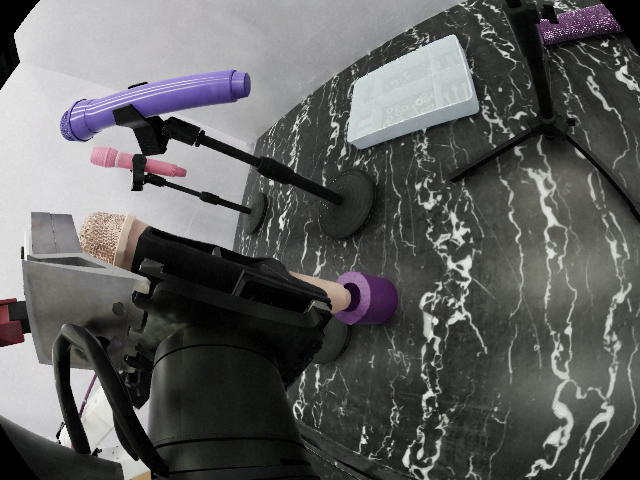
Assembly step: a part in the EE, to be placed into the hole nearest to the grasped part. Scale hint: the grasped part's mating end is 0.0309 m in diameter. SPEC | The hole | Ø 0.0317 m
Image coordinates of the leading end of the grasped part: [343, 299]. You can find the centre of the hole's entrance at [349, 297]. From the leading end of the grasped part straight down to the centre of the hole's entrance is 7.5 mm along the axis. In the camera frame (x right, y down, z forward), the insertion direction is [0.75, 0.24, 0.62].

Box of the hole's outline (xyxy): [338, 282, 360, 312]
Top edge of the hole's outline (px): [351, 282]
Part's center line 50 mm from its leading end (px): [305, 293]
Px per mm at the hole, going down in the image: 0.9
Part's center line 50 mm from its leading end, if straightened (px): [305, 294]
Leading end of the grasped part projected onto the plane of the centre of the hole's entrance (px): [348, 299]
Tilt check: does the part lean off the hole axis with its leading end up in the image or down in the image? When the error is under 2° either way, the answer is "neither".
neither
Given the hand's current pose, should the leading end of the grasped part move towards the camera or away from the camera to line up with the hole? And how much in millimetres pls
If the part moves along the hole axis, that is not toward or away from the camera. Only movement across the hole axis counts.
Towards, 0.3 mm
